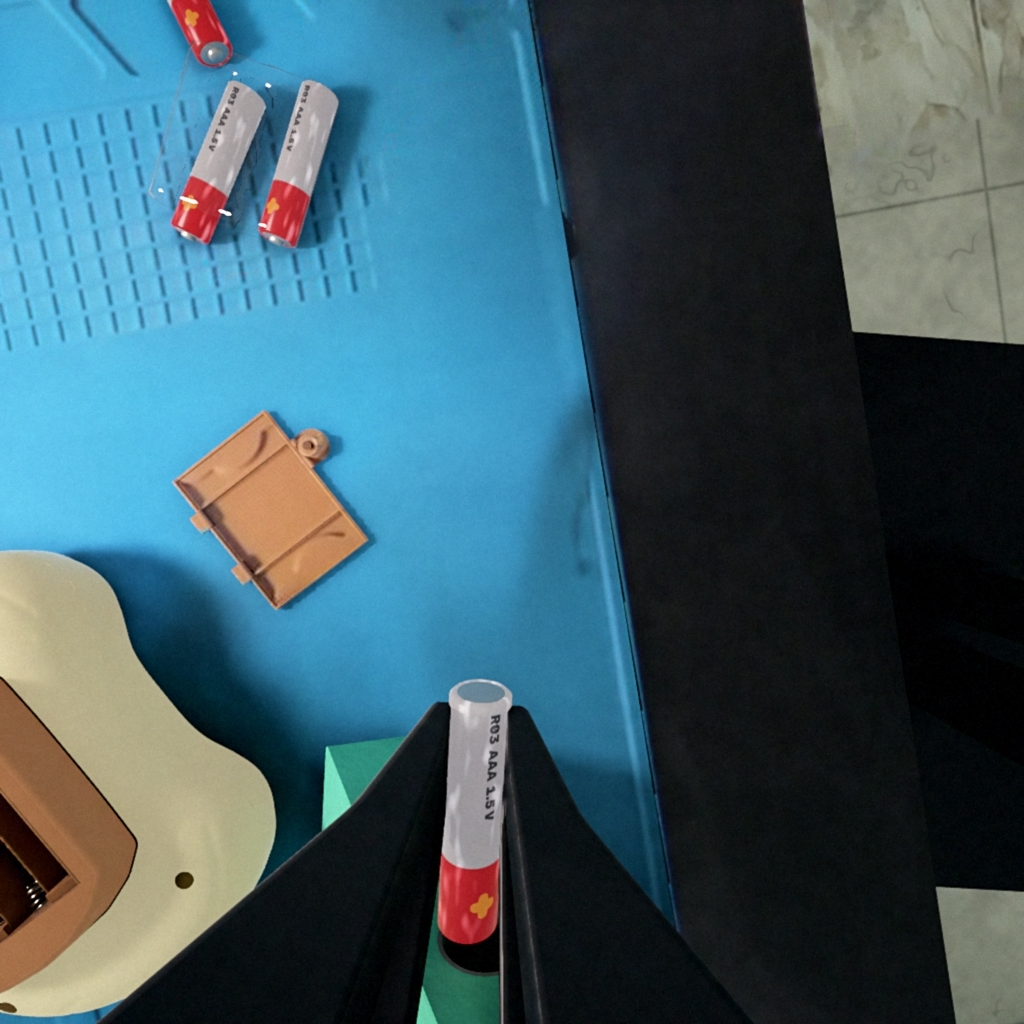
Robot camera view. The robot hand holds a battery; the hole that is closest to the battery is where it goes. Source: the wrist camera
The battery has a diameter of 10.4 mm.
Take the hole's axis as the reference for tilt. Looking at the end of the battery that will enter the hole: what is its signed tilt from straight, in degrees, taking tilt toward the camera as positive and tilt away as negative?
-5°
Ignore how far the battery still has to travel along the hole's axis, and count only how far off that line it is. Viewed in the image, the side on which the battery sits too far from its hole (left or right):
Left
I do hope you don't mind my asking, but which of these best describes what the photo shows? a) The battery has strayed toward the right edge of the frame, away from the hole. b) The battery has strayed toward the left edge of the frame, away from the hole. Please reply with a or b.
b
